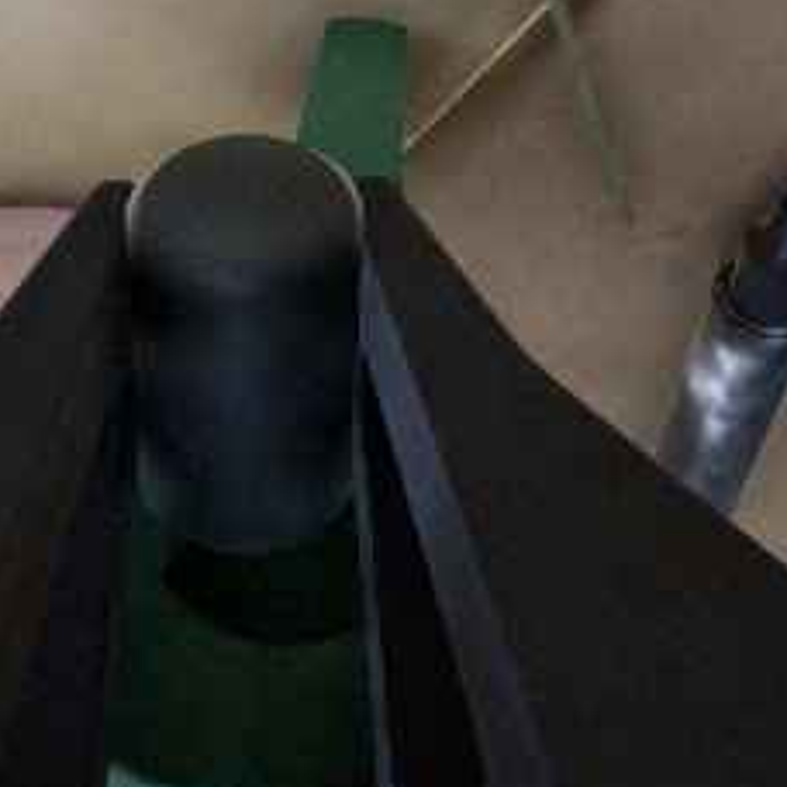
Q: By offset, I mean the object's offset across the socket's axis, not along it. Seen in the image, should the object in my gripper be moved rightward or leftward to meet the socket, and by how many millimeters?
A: Rightward, 4 mm
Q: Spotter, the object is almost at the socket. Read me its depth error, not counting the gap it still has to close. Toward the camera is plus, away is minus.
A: -4 mm
